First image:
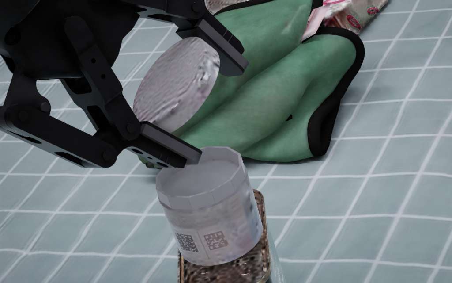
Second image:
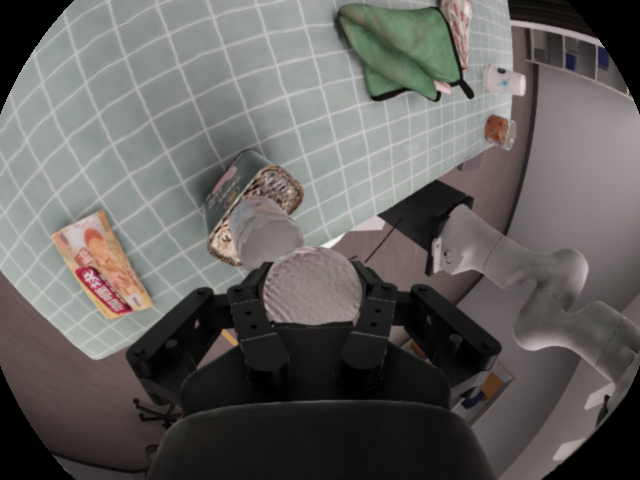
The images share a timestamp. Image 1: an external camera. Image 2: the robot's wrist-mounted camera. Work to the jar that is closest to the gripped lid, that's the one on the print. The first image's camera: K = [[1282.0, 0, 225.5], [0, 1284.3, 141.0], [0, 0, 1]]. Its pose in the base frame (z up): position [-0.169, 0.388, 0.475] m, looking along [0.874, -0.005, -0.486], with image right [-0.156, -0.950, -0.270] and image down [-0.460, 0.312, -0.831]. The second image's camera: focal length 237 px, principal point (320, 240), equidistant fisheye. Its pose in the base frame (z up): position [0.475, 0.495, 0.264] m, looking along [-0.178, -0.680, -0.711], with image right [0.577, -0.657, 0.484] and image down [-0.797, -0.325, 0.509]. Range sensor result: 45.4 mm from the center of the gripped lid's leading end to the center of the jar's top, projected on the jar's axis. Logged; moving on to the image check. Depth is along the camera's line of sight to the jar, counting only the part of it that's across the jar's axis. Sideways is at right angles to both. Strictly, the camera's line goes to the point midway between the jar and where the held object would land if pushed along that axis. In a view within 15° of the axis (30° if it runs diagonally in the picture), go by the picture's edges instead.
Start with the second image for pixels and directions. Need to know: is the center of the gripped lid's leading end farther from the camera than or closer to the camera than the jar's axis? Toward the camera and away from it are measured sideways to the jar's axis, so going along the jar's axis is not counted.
Farther
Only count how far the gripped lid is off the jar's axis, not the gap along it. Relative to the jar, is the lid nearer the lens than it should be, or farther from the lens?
Farther
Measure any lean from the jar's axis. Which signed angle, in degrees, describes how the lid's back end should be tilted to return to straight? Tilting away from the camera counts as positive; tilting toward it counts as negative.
+26°
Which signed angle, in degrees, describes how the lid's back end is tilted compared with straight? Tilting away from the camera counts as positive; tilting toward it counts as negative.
-26°
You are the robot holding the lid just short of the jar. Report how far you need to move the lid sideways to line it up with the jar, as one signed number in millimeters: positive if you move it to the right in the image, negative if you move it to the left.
-6.8 mm
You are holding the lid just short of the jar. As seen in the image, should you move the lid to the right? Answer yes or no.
No
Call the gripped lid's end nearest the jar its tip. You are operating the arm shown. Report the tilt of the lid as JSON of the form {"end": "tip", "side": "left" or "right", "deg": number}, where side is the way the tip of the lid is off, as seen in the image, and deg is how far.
{"end": "tip", "side": "right", "deg": 18}
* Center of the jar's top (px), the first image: (198, 171)
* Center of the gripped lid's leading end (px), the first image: (182, 91)
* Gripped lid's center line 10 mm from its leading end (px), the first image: (168, 80)
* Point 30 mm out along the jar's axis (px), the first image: (182, 123)
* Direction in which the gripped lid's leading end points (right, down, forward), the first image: [0.70, 0.52, 0.48]
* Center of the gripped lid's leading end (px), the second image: (312, 289)
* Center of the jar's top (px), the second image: (273, 250)
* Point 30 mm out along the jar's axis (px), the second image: (290, 277)
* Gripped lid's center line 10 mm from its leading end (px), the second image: (312, 299)
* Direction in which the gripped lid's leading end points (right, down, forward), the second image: [-0.04, -0.33, 0.94]
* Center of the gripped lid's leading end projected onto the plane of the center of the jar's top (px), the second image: (282, 247)
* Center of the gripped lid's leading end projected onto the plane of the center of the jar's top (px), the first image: (207, 163)
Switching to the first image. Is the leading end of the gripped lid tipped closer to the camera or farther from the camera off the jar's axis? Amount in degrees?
4° farther
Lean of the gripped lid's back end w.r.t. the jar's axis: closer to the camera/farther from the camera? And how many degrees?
4° closer
